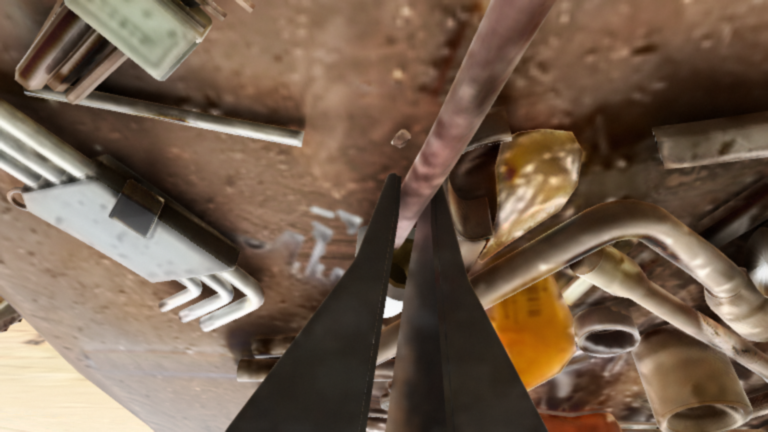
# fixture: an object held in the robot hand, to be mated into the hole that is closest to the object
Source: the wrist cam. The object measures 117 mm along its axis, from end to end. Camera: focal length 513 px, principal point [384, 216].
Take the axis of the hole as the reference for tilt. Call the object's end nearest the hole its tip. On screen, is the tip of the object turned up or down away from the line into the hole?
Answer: down
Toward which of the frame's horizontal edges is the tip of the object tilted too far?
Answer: Toward the bottom edge
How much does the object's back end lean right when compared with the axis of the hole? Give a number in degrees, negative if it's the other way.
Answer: 1
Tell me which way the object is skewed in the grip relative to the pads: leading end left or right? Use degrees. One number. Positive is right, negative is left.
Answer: 0
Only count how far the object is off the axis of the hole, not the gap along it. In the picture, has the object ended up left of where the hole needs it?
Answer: Yes
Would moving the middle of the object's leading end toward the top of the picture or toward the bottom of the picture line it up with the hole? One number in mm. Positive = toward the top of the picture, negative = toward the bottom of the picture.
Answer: -6.2
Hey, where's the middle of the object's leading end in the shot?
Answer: [389, 238]
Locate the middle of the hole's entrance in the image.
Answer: [405, 263]
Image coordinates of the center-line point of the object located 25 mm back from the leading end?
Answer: [407, 206]
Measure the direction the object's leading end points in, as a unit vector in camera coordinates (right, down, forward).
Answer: [-0.16, 0.35, 0.92]
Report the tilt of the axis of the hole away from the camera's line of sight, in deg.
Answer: 16°
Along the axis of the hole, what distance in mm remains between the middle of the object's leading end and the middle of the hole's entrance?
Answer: 4.8 mm
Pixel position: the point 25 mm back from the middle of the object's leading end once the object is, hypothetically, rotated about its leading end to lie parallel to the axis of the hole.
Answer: [406, 212]
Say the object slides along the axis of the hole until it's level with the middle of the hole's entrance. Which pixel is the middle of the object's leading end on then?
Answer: [387, 242]
